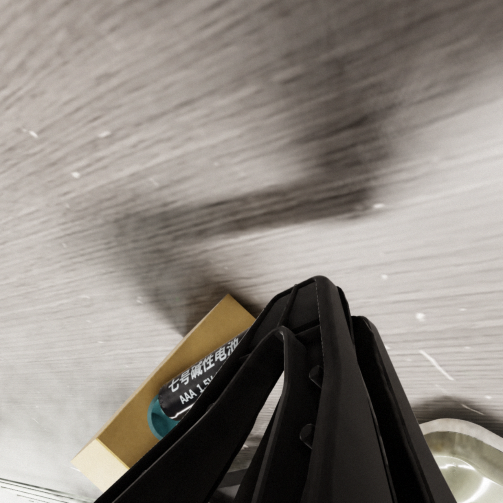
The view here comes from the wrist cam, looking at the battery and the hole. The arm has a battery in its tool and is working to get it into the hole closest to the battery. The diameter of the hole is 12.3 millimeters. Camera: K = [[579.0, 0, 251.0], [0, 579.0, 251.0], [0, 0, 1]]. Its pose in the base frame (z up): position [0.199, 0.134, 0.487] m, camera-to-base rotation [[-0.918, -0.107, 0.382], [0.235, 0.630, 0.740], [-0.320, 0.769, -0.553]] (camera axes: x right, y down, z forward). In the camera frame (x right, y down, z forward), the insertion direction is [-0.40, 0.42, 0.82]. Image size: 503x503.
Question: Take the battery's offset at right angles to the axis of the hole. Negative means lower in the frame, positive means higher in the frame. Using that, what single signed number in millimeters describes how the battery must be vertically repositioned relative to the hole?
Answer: -2.6 mm
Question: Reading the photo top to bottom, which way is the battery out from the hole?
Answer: Toward the top
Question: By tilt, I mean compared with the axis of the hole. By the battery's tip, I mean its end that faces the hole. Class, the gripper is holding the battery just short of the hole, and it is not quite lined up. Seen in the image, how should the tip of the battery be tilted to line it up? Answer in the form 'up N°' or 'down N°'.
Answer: up 15°
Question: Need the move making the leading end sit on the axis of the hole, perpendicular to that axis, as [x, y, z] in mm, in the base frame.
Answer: [-1.9, 1.5, 1.9]
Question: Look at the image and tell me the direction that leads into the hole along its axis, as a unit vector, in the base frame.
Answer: [0.63, 0.78, 0.00]
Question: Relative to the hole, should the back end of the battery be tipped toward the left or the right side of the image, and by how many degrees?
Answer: Toward the left side, 23 degrees
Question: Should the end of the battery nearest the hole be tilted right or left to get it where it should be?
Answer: right
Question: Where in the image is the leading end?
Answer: [172, 403]
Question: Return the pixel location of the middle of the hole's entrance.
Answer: [174, 416]
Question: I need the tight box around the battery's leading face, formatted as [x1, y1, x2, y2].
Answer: [156, 384, 187, 422]
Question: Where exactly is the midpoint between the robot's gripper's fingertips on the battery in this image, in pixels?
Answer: [324, 311]
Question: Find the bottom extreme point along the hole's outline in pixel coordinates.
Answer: [172, 440]
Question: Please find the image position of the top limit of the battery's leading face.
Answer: [170, 384]
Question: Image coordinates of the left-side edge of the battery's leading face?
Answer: [156, 397]
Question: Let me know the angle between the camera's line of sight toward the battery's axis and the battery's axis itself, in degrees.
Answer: 48
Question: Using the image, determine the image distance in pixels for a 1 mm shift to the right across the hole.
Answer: 3.7
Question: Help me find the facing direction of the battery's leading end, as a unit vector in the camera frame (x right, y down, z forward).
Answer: [-0.71, 0.53, 0.46]
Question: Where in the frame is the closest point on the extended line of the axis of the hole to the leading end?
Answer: [177, 413]
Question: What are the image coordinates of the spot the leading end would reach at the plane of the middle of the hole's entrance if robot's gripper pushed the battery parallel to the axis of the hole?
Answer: [168, 405]
